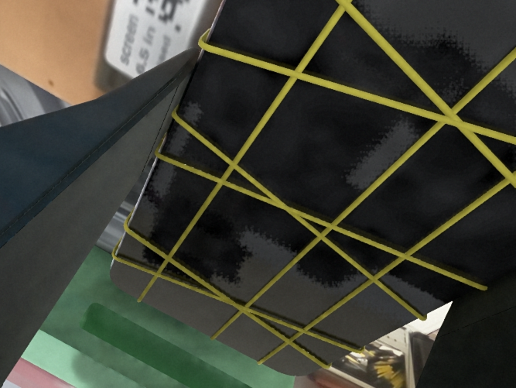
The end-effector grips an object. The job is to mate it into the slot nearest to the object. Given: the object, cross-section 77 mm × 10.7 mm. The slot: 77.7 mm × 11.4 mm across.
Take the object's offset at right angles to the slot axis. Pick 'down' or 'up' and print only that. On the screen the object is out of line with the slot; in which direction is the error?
up

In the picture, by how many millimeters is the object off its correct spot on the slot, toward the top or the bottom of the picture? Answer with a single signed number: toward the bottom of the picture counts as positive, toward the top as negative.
-3.0 mm

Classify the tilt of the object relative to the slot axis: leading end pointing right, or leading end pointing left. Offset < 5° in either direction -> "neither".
neither

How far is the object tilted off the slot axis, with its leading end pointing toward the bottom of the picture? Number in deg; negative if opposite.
1

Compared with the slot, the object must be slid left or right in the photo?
Left
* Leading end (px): (203, 323)
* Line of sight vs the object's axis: 30°
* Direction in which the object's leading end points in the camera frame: [-0.39, 0.65, 0.65]
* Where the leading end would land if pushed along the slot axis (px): (176, 351)
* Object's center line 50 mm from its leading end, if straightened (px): (270, 252)
